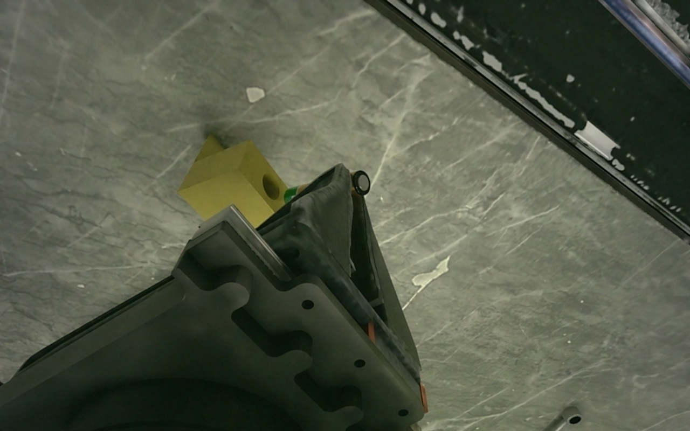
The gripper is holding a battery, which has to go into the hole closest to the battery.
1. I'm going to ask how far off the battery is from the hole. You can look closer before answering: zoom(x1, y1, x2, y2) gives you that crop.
zoom(230, 160, 340, 270)
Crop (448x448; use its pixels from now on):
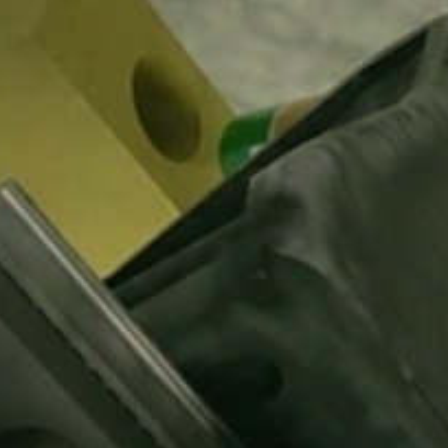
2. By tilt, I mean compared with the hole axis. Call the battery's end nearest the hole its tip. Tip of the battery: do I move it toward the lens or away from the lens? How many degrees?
Toward the lens, 18.5°
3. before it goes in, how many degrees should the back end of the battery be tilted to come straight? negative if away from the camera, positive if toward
-18.5°
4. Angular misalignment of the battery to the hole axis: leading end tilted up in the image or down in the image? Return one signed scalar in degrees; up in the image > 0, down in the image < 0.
3.3
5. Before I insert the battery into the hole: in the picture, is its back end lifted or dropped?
Dropped
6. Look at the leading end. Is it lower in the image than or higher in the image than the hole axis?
lower
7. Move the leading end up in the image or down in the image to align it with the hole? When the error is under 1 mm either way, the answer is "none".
up
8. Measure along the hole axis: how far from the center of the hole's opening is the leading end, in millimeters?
8 mm
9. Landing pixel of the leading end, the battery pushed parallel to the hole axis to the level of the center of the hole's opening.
[188, 177]
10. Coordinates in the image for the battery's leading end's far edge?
[274, 149]
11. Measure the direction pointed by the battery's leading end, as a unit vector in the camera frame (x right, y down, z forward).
[-0.74, 0.12, 0.66]
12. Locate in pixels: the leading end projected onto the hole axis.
[222, 89]
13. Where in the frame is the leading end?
[244, 159]
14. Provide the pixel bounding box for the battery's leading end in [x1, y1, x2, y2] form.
[209, 116, 277, 203]
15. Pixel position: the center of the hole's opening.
[167, 108]
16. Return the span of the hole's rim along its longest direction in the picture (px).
116 px
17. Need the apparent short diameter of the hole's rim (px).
60 px
